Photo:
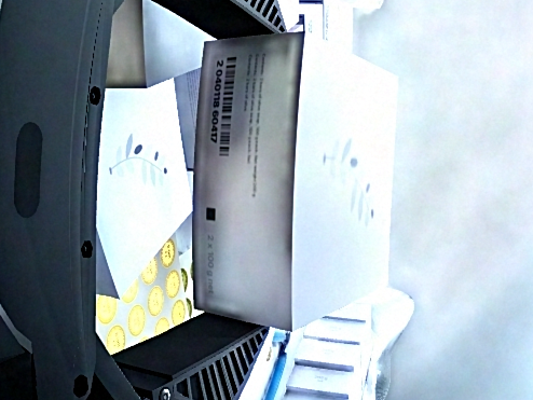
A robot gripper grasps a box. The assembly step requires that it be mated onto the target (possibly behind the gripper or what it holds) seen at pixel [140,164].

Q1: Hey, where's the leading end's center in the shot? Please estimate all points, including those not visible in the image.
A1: (259, 176)

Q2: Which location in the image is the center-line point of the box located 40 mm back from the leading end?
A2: (338, 181)

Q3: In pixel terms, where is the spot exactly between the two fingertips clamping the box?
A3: (265, 179)

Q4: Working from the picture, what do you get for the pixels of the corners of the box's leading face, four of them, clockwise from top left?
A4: (203, 41), (315, 78), (306, 274), (193, 309)

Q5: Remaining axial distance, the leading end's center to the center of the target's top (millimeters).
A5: 70.3 mm

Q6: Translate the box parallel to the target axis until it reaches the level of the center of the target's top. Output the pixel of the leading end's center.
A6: (132, 165)

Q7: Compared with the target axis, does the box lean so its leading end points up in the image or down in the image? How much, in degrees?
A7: down, 1.0°

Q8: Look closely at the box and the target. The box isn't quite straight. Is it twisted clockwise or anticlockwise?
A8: clockwise

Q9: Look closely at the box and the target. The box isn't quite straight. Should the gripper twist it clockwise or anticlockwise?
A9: anticlockwise

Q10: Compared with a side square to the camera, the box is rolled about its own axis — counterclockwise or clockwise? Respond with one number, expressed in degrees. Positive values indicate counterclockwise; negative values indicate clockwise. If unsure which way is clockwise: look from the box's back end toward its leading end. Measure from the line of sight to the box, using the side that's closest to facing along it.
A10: 1.8

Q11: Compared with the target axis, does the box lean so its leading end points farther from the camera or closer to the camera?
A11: farther

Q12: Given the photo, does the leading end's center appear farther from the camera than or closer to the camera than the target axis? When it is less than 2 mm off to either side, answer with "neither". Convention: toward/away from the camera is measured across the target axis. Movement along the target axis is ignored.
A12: closer

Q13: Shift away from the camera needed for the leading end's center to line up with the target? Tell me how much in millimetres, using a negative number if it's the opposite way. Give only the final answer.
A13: 7.2

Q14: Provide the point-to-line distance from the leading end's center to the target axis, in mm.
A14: 7.2 mm
